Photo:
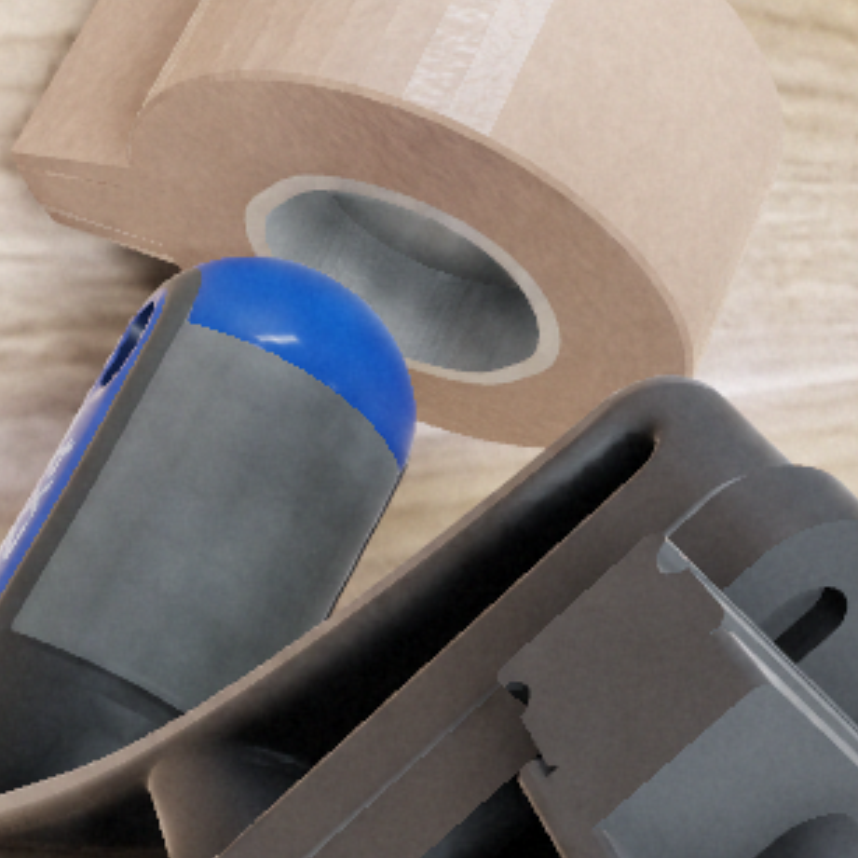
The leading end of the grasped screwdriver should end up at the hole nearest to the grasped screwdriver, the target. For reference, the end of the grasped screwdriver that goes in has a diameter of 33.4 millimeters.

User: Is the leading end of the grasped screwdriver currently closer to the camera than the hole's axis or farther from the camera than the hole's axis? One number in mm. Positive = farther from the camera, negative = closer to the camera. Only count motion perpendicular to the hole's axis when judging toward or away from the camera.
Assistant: -5.8
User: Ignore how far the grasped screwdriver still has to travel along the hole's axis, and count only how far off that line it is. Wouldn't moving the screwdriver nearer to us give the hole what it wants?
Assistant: No
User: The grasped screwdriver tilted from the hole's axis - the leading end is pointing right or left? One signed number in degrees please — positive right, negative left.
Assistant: +2
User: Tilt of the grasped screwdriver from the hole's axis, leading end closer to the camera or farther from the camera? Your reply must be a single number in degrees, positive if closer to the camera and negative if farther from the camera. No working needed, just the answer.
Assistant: 0
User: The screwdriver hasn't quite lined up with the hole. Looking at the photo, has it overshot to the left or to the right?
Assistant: It has overshot to the left.
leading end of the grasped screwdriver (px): [322, 297]
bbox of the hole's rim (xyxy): [265, 190, 539, 372]
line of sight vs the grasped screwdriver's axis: 64°
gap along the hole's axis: 8.5 mm
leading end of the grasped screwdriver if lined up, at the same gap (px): [371, 346]
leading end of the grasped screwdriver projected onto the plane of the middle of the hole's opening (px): [352, 236]
